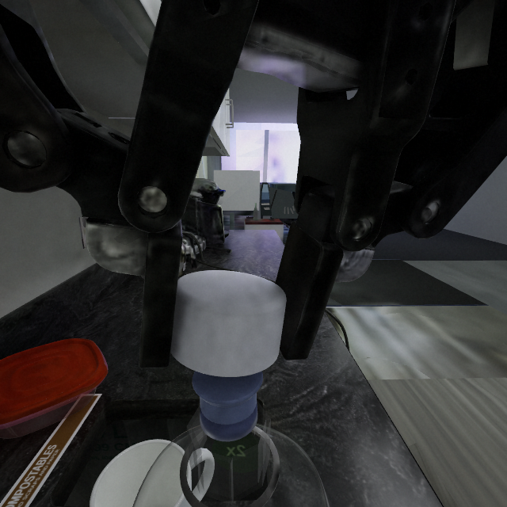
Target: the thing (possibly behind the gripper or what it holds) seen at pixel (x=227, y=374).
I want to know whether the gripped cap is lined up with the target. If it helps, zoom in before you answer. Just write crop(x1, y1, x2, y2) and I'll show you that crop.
crop(120, 250, 330, 460)
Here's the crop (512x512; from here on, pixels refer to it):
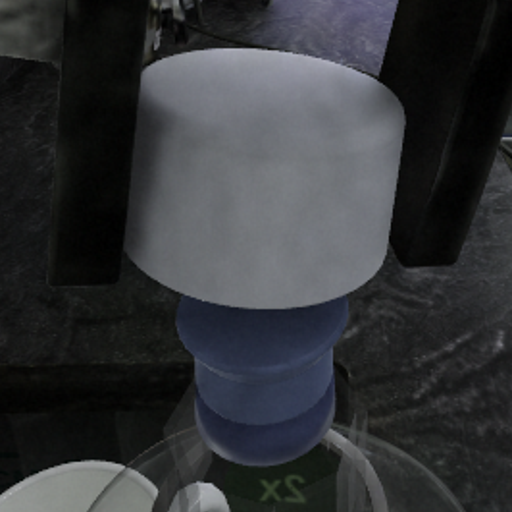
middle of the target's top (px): (263, 301)
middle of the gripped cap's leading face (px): (255, 225)
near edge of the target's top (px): (264, 367)
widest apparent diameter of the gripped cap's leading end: 270 px
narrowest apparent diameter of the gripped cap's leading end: 143 px
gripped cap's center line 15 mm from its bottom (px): (269, 107)
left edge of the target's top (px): (175, 306)
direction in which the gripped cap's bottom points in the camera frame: [-0.13, 0.97, 0.20]
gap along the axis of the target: 0.9 cm
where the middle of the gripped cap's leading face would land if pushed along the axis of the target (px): (256, 290)

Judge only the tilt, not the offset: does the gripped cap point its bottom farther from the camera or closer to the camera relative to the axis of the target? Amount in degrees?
closer, 2.2 degrees

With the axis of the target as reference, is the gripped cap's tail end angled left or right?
right

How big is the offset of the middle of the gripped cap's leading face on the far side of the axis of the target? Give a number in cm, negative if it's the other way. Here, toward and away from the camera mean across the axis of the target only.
+0.2

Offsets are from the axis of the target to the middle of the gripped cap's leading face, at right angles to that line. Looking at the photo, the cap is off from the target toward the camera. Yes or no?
No
